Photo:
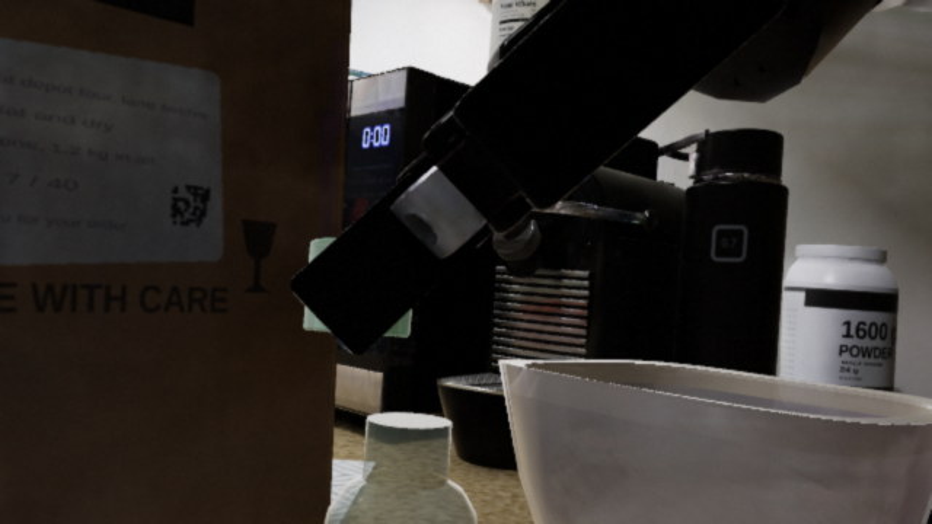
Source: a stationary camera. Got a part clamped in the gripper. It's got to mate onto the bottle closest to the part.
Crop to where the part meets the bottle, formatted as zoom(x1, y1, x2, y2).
zoom(190, 214, 500, 524)
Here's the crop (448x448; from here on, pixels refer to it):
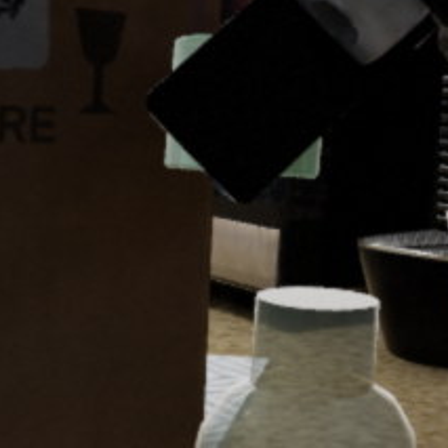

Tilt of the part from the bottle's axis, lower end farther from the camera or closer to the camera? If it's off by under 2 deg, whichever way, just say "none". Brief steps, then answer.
If it were straight, the part would be seen about 86° from end-on
It's seen about 90° from end-on
Its top leans 90 - 86 = 4° farther from the camera, so its lower end points closer to the camera
Answer: Closer

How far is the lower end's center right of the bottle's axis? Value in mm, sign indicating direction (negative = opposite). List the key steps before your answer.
Lower end at (241, 172), bottle at (318, 297)
Gap along the axis ≈ 18.1 mm
Pushed straight on, it lands at (233, 286)
Its miss has a component of 84.9 px left
Scale that way ≈ 6.4 px/mm
Offset = 84.9 / 6.4 = 13.3 mm
Answer: -13.3

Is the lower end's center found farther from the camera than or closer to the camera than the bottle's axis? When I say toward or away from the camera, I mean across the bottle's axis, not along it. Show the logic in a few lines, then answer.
Lower end at (241, 172), bottle at (318, 297)
Gap along the axis ≈ 18.1 mm
Pushed straight on, it lands at (233, 286)
Its miss has a component of 7.6 px farther from the camera
Scale that way ≈ 1.11 px/mm
Offset = 7.6 / 1.11 = 6.8 mm
Answer: Farther

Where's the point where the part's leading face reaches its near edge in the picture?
(239, 171)

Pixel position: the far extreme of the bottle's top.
(316, 287)

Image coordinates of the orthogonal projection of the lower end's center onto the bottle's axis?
(326, 180)
